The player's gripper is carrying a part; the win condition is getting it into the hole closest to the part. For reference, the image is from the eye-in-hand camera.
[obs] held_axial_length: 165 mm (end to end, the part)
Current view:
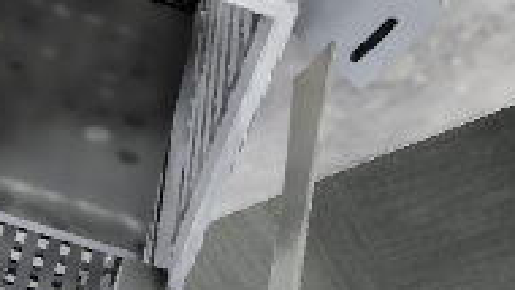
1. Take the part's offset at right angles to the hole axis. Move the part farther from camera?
Yes

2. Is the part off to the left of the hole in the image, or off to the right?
It's off to the left.

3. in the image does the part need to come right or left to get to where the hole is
right
